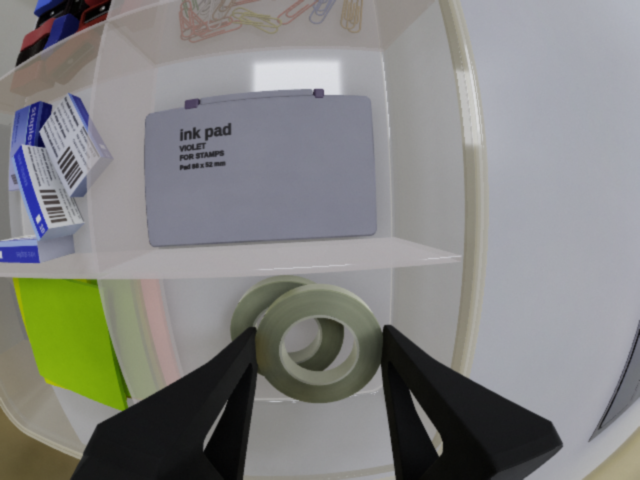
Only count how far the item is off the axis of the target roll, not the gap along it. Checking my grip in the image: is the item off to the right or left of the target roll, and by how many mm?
Right, 13.9 mm
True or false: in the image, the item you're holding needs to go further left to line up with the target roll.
True
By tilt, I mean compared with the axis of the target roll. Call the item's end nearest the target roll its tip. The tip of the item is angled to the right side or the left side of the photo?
It is angled to the right side.
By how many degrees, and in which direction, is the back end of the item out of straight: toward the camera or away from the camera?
4°, toward the camera
